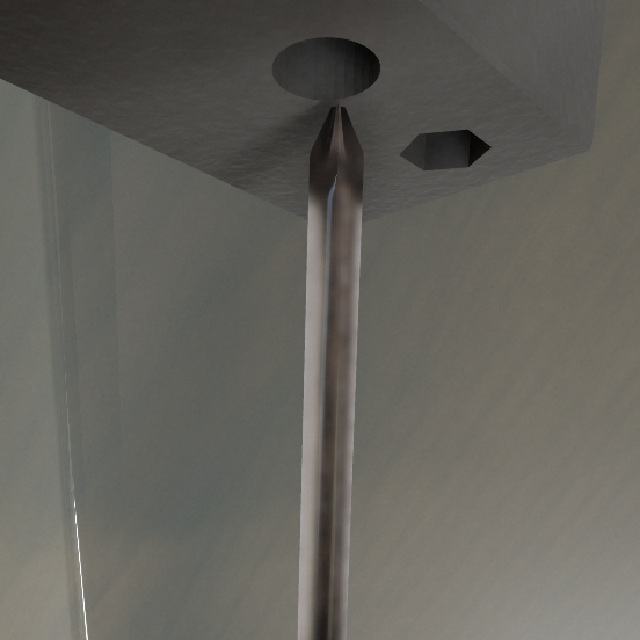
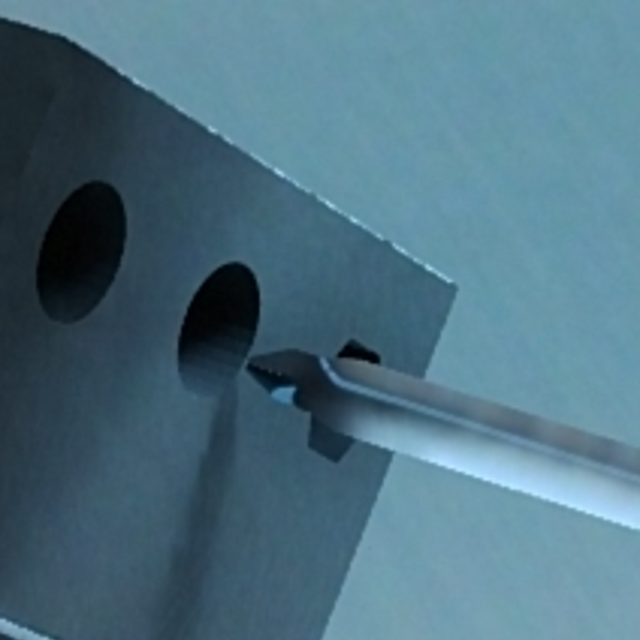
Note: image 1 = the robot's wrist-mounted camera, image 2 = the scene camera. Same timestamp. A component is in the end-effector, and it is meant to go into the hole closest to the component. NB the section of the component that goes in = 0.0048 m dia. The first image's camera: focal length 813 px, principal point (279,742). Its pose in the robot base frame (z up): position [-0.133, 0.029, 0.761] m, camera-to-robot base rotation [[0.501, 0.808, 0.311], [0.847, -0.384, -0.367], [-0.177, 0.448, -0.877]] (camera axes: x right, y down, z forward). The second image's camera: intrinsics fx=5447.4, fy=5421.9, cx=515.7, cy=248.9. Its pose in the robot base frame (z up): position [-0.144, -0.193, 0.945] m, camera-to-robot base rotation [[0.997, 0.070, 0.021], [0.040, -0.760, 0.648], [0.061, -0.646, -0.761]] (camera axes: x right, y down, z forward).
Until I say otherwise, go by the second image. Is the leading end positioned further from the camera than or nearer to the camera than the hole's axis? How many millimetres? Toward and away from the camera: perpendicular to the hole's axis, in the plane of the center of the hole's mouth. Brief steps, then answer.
The second image: leading end at (249,364), hole at (219,330)
The first image: leading end at (338,107), hole at (326,70)
Let g be the gap along the axis, d the offset away from the second image's camera, and s the offset downward in the second image
s ≈ 1.5 mm
In the second image it looks 2.6 mm out along the axis: 0.86 g + 0.51 d = 2.6
In the first image it looks 1.2 mm across the axis (right is positive): 0.73 d - 0.69 s = 1.2
Solving: g = 1.2 mm, d = 3.1 mm
=> 3.1 mm further
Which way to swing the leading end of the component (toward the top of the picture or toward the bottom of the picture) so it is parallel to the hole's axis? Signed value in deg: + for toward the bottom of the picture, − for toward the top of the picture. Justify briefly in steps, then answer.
Leading end at (249,364)
20 mm back along its center line: (510,447)
If it were straight, that would be at (510,451)
The difference has a component of 4.2 px toward the top of the picture
At about 15.89 px/mm, that's 4.2 / 15.89 = 0.3 mm
Its tail end leans asin(0.3 / 20) = 1° that way, so its leading end points toward the bottom of the picture
=> -1
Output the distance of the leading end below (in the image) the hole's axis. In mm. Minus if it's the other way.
1.5
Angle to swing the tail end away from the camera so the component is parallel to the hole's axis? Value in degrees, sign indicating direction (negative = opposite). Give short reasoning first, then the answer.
Leading end at (249,364)
20 mm back along its center line: (510,447)
If it were straight, that would be at (510,451)
The difference has a component of 1.7 px nearer to the camera
At about 7.37 px/mm, that's 1.7 / 7.37 = 0.2 mm
Its tail end leans asin(0.2 / 20) = 1° that way, so its leading end points further from the camera
=> 1
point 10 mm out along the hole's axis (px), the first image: (322,204)
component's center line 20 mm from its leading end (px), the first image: (331,352)
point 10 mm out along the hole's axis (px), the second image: (348,373)
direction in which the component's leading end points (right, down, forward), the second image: [-0.84, -0.25, 0.48]
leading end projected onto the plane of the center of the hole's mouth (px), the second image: (234,359)
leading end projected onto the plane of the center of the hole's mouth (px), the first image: (338,91)
